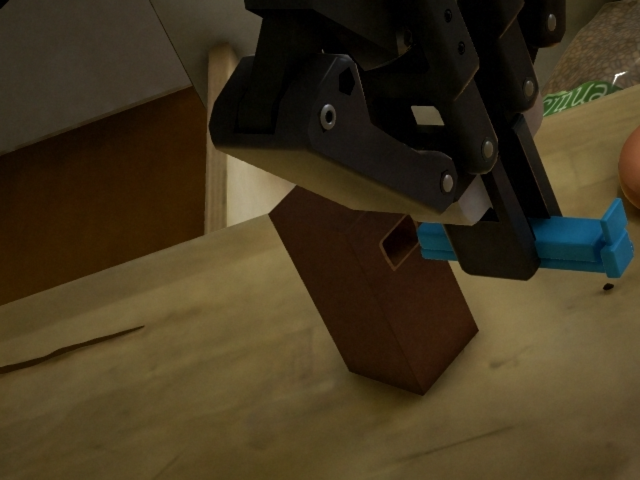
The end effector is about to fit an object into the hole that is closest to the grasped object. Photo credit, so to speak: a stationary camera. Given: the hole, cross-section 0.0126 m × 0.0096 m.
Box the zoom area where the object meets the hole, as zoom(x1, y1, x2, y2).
zoom(360, 120, 580, 340)
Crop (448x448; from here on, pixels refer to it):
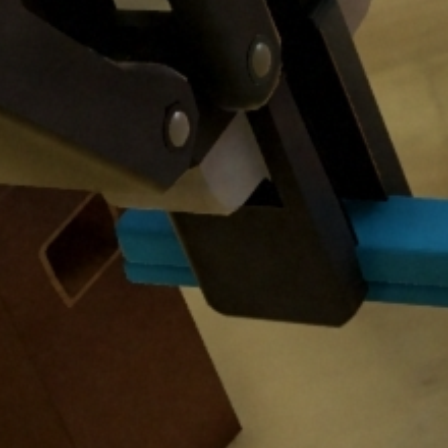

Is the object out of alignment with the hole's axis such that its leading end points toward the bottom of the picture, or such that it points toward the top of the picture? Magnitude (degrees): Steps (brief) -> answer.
Leading end at [137, 231]
30 mm back along its center line: [337, 245]
If it were straight, that would be at [314, 274]
The difference has a component of 33.9 px toward the top of the picture
At about 7.97 px/mm, that's 33.9 / 7.97 = 4.3 mm
Its tail end leans asin(4.3 / 30) = 8° that way, so its leading end points toward the bottom of the picture
Final answer: 8° down

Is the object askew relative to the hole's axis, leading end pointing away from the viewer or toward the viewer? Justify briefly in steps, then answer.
If it were straight, the object would be seen about 50° from end-on
It's seen about 57° from end-on
Its tail end leans 57 - 50 = 7° away from the viewer, so its leading end points toward the viewer
Final answer: Toward

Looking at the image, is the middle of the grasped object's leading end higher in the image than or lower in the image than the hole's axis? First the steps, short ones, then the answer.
Leading end at [137, 231], hole at [84, 246]
Gap along the axis ≈ 8.0 mm
Pushed straight in, it lands at [92, 220]
Its miss has a component of 26.5 px toward the top of the picture
Scale that way ≈ 7.53 px/mm
Offset = 26.5 / 7.53 = 3.5 mm
Final answer: Higher

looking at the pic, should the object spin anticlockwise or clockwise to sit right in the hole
anticlockwise

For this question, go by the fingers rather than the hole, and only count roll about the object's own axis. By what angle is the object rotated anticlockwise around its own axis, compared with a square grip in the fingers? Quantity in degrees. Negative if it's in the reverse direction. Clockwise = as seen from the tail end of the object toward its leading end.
-5
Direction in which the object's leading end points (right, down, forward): [-0.80, -0.06, 0.60]
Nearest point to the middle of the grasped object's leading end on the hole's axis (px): [128, 257]
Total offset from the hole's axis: 3.5 mm
